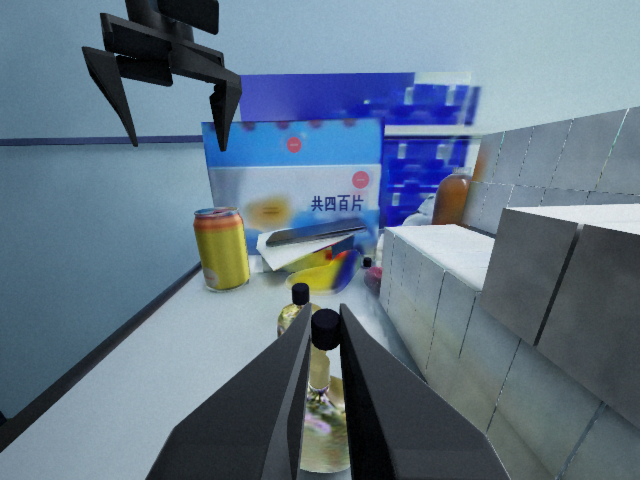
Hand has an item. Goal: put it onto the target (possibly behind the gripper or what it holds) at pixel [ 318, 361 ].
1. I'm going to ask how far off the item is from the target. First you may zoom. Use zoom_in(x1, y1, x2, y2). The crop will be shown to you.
zoom_in(260, 300, 360, 400)
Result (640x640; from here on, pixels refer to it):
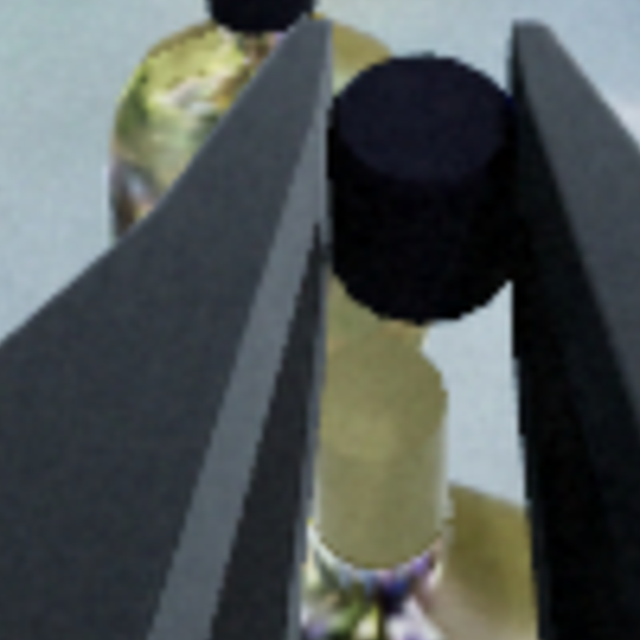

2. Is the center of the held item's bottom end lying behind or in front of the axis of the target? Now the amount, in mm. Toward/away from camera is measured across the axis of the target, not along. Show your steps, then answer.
Lower end at (422, 247), target at (376, 395)
Gap along the axis ≈ 12.7 mm
Pushed straight on, it lands at (423, 370)
Its miss has a component of 24.8 px away from the viewer
Scale that way ≈ 10.31 px/mm
Offset = 24.8 / 10.31 = 2.4 mm
Answer: 2.4 mm behind

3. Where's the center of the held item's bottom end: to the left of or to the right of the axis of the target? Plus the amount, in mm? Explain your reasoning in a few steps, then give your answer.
Lower end at (422, 247), target at (376, 395)
Gap along the axis ≈ 12.7 mm
Pushed straight on, it lands at (423, 370)
Its miss has a component of 47.7 px to the right
Scale that way ≈ 12.18 px/mm
Offset = 47.7 / 12.18 = 3.9 mm
Answer: 3.9 mm right

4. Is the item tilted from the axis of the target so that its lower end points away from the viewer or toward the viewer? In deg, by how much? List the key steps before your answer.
If it were straight, the item would be seen about 47° from end-on
It's seen about 42° from end-on
Its upper end leans 47 - 42 = 5° toward the viewer, so its lower end points away from the viewer
Answer: 5° away
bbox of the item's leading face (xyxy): [327, 174, 517, 330]
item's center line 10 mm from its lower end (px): (423, 153)
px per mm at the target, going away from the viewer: 10.5
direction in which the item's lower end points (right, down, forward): [0.01, 0.91, 0.40]
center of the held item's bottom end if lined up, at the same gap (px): (373, 271)
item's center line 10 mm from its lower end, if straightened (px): (420, 144)
